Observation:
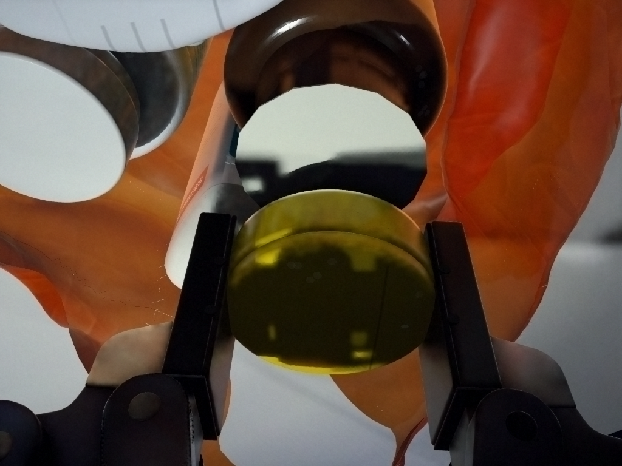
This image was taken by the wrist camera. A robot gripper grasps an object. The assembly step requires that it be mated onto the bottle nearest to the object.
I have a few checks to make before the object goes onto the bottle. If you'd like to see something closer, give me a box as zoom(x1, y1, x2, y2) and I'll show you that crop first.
zoom(200, 30, 580, 410)
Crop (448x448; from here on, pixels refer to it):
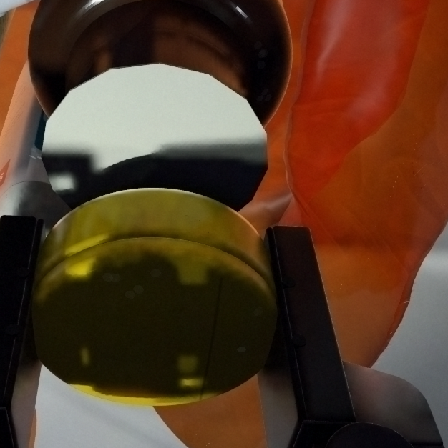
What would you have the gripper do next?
Swing the object's rear end 2° farther from the camera, pivoting on its leading end. Shift the object 0.7 mm left and 17.7 mm closer to the camera. Then slide it straight on.
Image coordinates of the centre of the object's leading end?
[153, 275]
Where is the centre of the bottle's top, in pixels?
[153, 163]
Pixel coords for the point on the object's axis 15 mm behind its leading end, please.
[152, 346]
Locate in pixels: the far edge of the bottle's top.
[150, 240]
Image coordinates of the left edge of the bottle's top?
[41, 158]
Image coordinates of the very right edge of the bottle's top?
[268, 168]
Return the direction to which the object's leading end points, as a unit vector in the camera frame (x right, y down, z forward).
[0.03, -0.71, 0.71]
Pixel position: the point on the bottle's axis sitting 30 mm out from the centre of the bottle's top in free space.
[146, 312]
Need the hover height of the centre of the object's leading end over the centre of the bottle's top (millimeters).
9.0 mm
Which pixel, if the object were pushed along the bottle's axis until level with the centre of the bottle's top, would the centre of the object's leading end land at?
[154, 237]
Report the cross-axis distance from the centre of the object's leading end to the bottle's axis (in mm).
17.7 mm
